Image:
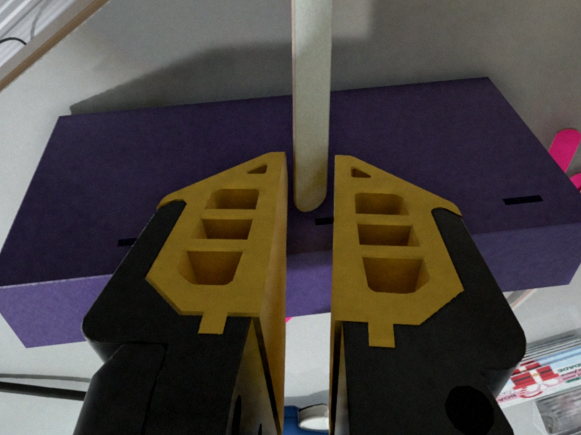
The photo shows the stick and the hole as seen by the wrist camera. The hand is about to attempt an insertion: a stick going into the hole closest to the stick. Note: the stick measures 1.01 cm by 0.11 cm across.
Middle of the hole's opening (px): (334, 220)
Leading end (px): (310, 209)
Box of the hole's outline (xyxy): [314, 214, 355, 225]
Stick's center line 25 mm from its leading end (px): (311, 135)
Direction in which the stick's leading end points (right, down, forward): [0.02, 0.86, 0.51]
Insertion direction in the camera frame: [0.04, 0.78, 0.62]
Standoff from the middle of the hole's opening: 3.9 mm
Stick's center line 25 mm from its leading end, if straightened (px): (309, 143)
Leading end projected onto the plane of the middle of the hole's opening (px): (310, 218)

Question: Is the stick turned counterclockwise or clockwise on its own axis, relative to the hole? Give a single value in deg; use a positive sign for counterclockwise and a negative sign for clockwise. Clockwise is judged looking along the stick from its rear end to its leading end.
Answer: 22

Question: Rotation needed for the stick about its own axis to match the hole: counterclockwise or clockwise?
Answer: Clockwise

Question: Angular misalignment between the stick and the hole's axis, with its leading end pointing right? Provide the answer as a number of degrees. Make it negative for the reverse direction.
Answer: -1

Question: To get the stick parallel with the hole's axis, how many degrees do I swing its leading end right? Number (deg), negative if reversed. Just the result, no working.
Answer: 1

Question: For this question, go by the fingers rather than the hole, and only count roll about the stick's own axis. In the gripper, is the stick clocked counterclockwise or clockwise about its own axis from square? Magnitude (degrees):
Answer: 32 degrees counterclockwise

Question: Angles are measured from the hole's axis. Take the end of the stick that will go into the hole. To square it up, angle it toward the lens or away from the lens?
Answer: Away from the lens
